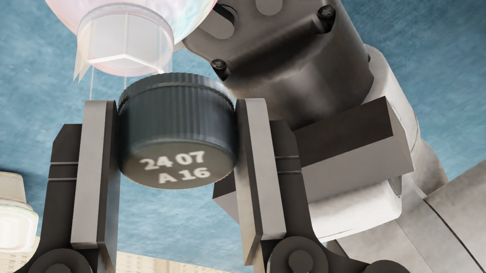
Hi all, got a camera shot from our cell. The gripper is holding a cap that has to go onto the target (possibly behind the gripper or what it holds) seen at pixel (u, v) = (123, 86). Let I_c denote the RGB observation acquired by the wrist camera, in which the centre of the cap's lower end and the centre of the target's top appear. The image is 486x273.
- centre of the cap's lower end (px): (176, 106)
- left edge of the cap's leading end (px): (117, 105)
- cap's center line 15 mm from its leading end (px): (178, 155)
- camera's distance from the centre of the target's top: 13.9 cm
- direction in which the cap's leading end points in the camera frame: [-0.09, -0.87, 0.48]
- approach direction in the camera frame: [-0.08, -0.85, 0.53]
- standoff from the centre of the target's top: 5.0 mm
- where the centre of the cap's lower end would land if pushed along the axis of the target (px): (176, 91)
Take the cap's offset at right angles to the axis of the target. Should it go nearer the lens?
Yes
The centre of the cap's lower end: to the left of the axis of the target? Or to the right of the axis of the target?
right
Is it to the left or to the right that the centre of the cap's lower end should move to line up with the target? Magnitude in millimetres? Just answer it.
left, 14.1 mm
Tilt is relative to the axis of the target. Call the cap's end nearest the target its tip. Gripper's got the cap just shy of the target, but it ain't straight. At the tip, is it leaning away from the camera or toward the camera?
Toward
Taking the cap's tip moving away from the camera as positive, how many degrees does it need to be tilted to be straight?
3°
